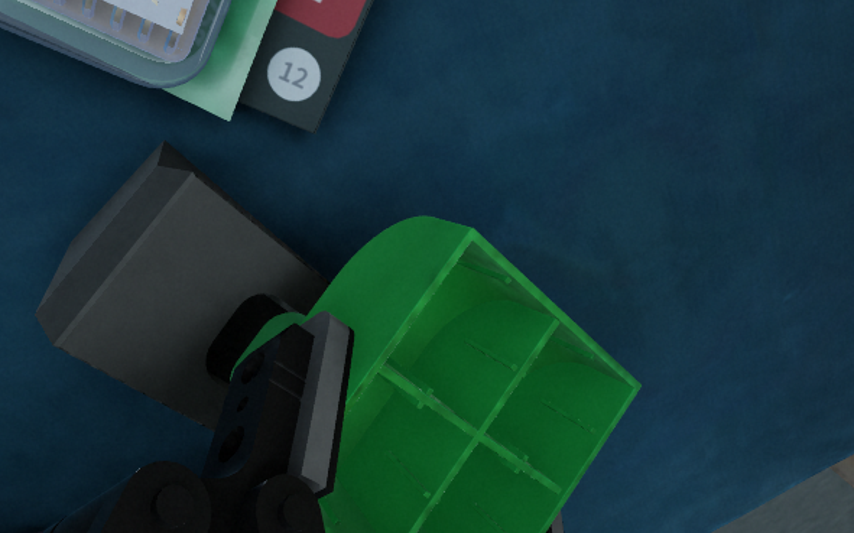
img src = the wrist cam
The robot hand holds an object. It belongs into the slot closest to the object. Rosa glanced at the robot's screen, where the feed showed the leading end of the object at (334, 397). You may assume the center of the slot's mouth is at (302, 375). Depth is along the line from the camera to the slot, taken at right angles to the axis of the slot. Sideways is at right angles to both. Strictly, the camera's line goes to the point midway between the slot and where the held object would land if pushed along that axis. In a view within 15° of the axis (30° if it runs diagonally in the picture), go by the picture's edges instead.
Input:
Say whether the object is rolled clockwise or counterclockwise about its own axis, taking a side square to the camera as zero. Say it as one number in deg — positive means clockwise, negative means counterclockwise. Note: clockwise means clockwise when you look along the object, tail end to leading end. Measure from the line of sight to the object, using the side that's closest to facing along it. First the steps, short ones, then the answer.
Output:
Across its leading end, its midline runs from (304, 439) to (364, 356)
Square to the camera, that would run from (296, 433) to (371, 362)
So it's rolled about 13° counterclockwise
Final answer: -13
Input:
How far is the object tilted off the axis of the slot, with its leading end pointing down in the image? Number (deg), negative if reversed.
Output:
-7
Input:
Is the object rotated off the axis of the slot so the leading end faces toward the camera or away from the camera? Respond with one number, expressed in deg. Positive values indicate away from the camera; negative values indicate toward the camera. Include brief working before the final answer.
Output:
If it were straight, the object would be seen about 36° from end-on
It's seen about 30° from end-on
Its tail end leans 36 - 30 = 6° toward the camera, so its leading end points away from the camera
Final answer: 6
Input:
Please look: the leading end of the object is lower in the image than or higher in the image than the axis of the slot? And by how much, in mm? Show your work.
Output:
Leading end at (334, 397), slot at (302, 375)
Gap along the axis ≈ 20.1 mm
Pushed straight in, it lands at (302, 375)
Its miss has a component of 0.3 px up in the image
Scale that way ≈ 3.4 px/mm
Offset = 0.3 / 3.4 = 0.1 mm
Final answer: 0.1 mm higher
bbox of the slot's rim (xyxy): [205, 293, 381, 448]
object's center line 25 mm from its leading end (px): (369, 434)
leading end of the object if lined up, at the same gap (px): (334, 397)
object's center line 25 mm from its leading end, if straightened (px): (384, 429)
